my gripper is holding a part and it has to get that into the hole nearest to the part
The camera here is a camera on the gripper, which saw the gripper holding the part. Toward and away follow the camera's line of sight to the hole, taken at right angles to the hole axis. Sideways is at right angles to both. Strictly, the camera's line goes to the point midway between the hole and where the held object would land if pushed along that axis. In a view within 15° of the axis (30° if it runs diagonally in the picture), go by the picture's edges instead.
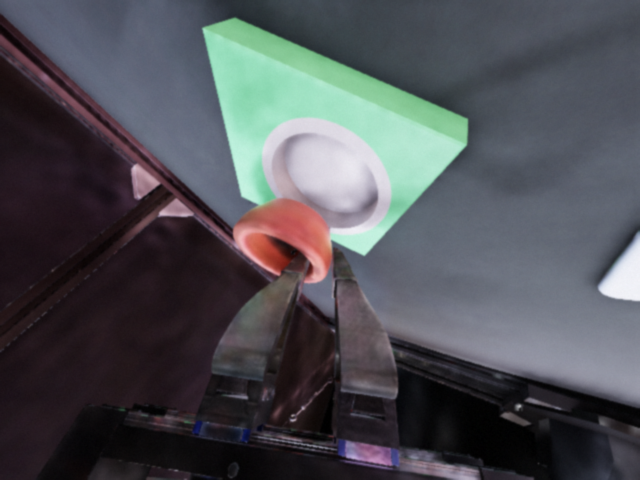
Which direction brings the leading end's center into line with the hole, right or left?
right
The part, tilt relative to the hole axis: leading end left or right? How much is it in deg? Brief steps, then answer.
Leading end at [297, 224]
30 mm back along its center line: [279, 256]
If it were straight, that would be at [277, 255]
The difference has a component of 1.6 px right
At about 1.47 px/mm, that's 1.6 / 1.47 = 1.1 mm
Its back end leans asin(1.1 / 30) = 2° that way, so its leading end points left
=> left, 2°
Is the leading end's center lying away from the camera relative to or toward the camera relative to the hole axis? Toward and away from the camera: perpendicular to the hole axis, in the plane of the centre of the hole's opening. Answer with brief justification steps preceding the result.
Leading end at [297, 224], hole at [321, 190]
Gap along the axis ≈ 10.0 mm
Pushed straight in, it lands at [303, 215]
Its miss has a component of 30.4 px away from the camera
Scale that way ≈ 0.87 px/mm
Offset = 30.4 / 0.87 = 34.9 mm
=> away
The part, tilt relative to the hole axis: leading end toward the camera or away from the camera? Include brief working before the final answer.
If it were straight, the part would be seen about 59° from end-on
It's seen about 57° from end-on
Its back end leans 59 - 57 = 2° toward the camera, so its leading end points away from the camera
=> away
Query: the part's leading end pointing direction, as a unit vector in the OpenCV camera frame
[0.35, -0.77, 0.53]
